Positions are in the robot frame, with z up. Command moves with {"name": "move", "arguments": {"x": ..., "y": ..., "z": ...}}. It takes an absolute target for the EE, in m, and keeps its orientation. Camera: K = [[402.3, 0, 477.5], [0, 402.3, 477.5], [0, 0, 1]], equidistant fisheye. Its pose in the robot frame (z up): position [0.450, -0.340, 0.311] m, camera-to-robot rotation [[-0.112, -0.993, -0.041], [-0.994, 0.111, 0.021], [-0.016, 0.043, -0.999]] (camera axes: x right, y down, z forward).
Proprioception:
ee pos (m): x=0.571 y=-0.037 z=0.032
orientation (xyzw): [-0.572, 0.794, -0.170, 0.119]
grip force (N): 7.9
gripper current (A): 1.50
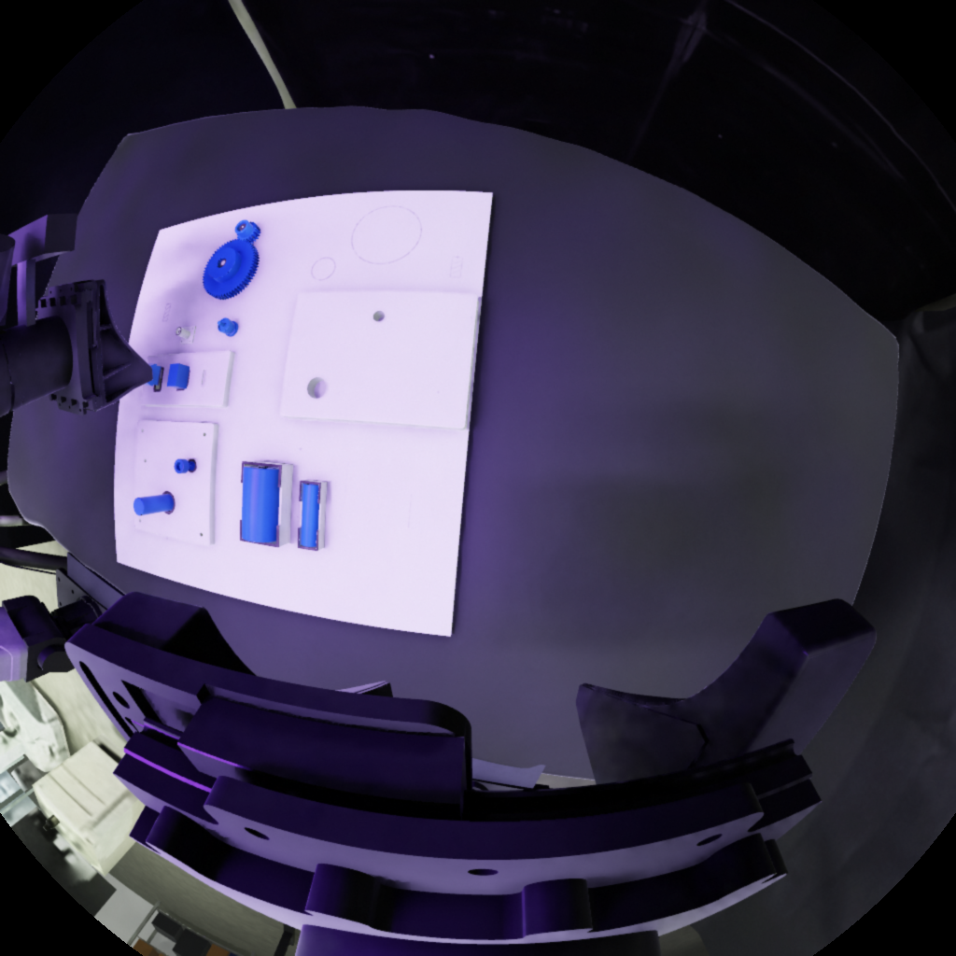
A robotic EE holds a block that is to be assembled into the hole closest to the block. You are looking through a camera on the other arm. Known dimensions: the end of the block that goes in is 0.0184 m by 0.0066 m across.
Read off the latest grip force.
7.9 N

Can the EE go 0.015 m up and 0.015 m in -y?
{"name": "move", "arguments": {"x": 0.571, "y": -0.052, "z": 0.047}}
